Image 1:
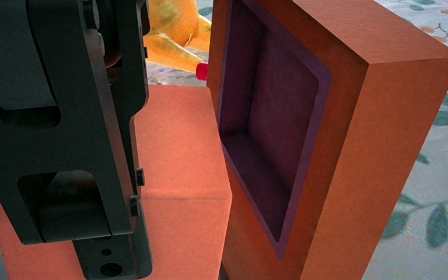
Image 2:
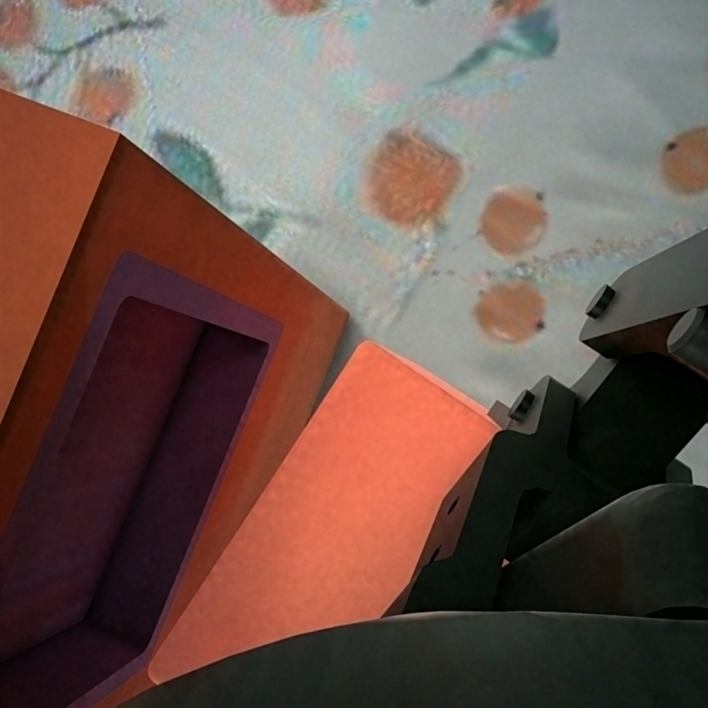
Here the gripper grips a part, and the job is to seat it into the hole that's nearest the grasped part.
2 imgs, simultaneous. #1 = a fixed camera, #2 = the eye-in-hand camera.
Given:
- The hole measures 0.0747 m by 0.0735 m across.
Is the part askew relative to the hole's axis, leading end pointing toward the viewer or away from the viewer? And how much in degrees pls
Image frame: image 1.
toward, 8°
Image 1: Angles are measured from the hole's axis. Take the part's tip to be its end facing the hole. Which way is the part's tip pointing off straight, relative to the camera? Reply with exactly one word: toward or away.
toward
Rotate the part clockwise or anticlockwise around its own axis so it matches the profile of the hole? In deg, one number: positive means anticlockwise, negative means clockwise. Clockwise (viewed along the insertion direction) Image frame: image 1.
-1
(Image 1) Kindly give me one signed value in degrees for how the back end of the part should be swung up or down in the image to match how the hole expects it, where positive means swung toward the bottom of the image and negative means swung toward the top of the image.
+9°
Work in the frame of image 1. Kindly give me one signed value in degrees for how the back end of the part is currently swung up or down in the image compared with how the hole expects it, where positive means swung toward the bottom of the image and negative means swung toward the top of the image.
-9°
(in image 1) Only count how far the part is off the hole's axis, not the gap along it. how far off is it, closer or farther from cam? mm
farther, 13.3 mm
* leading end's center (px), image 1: (211, 200)
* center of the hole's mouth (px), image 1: (255, 114)
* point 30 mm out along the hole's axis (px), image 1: (183, 122)
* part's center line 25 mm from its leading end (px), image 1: (150, 200)
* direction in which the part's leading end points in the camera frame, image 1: [0.99, 0.02, 0.17]
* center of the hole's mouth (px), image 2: (137, 518)
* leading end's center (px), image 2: (301, 486)
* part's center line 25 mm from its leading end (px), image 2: (396, 555)
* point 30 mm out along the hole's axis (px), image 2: (288, 589)
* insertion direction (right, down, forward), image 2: [-0.91, -0.37, 0.18]
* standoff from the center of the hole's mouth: 19.4 mm
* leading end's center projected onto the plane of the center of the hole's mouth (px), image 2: (222, 451)
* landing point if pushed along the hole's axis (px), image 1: (254, 192)
